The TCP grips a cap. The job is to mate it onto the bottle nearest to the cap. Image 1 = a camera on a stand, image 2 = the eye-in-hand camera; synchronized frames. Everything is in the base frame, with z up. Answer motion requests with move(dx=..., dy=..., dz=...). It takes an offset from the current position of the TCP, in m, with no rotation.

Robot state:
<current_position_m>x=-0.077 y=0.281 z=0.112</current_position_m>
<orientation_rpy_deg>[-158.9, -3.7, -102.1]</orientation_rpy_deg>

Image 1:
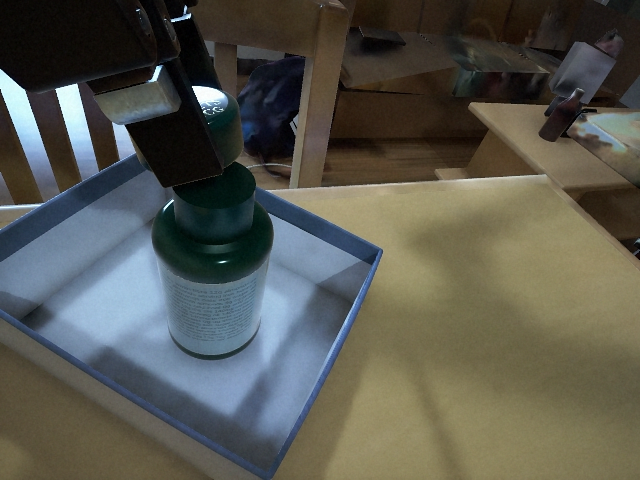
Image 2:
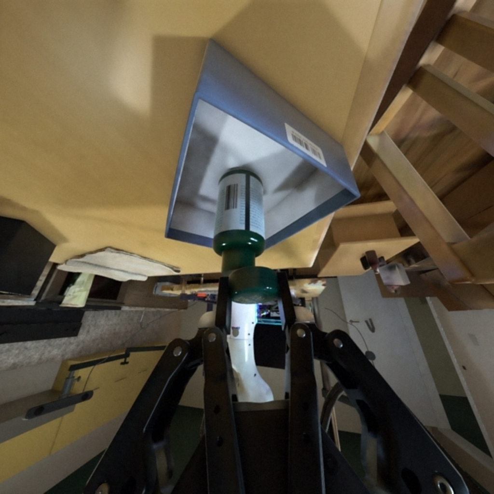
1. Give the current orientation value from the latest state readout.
[-158.9, -3.7, -102.1]
